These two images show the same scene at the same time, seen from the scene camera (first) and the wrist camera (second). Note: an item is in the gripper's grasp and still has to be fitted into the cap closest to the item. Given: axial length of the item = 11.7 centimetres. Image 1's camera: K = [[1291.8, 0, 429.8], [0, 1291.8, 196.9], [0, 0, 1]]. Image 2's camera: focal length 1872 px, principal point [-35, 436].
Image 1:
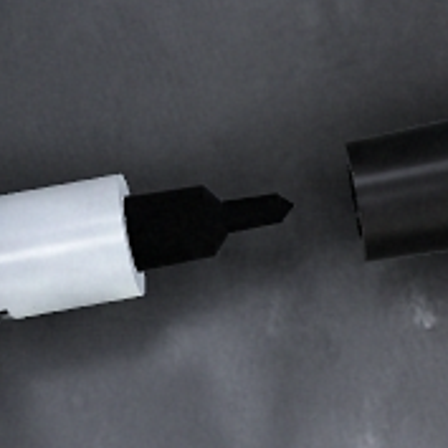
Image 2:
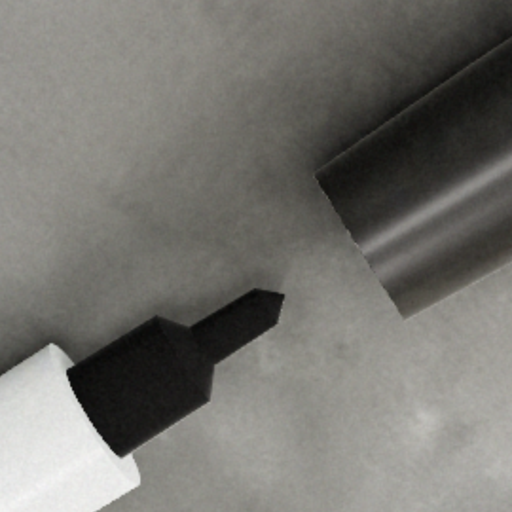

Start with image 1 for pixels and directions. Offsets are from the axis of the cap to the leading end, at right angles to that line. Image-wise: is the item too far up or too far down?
Too far up
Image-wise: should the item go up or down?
Down
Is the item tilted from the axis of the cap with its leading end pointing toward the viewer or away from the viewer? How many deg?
1 degree away
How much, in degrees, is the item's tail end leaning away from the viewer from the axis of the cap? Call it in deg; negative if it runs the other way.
-1
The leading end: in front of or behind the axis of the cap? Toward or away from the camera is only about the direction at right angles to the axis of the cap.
In front
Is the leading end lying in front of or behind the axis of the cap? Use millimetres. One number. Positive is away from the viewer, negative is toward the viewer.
-1.2
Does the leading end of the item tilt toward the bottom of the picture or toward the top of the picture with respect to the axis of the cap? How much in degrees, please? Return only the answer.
0 degrees
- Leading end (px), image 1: [294, 204]
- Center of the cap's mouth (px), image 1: [355, 202]
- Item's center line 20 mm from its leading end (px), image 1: [139, 233]
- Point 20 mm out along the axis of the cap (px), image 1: [203, 230]
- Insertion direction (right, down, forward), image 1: [0.98, -0.18, 0.10]
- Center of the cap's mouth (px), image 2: [358, 247]
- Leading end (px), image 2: [285, 294]
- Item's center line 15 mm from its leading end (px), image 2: [148, 380]
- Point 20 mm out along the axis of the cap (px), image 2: [174, 361]
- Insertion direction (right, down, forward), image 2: [0.83, -0.52, -0.22]
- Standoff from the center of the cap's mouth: 7.8 mm
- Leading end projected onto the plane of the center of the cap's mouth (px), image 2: [359, 248]
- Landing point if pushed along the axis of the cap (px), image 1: [354, 194]
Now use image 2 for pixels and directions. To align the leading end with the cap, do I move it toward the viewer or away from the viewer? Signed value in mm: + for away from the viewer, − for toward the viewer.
1.6
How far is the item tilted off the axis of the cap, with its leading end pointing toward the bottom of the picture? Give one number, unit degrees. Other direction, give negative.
0
